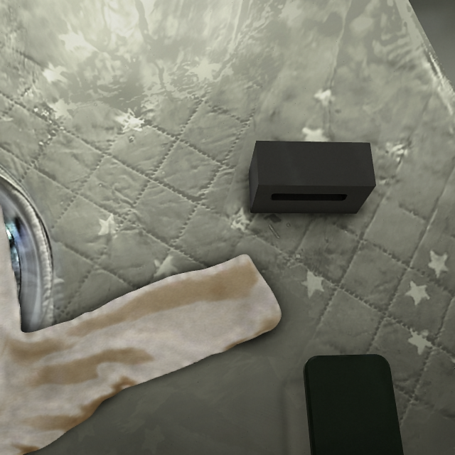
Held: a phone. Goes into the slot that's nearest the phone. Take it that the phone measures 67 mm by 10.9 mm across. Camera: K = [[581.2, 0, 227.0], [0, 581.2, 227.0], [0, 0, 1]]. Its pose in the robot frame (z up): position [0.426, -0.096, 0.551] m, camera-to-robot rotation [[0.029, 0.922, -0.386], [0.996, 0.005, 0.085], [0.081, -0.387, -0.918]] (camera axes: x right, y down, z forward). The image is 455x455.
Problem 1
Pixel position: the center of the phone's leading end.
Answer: (344, 355)
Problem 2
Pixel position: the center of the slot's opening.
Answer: (308, 197)
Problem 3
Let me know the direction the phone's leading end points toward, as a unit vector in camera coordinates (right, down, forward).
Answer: [-0.04, -0.91, 0.41]
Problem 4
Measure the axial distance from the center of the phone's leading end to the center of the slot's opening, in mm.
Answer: 148.1
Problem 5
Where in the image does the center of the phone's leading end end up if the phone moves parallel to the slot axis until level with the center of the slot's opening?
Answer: (326, 185)
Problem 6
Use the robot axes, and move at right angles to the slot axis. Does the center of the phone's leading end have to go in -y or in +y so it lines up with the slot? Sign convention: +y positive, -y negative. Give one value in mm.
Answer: -11.3
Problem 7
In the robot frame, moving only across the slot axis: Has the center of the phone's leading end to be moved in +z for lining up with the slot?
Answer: no
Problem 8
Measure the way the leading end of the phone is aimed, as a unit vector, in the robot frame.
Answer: [-1.00, -0.01, -0.02]
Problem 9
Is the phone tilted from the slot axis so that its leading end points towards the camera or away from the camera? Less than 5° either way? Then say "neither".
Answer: neither
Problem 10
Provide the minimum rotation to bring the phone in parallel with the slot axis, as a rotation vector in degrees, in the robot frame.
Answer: [0, 1, -1]
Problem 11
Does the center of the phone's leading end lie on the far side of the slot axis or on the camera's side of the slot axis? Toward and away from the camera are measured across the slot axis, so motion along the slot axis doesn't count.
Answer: camera's side
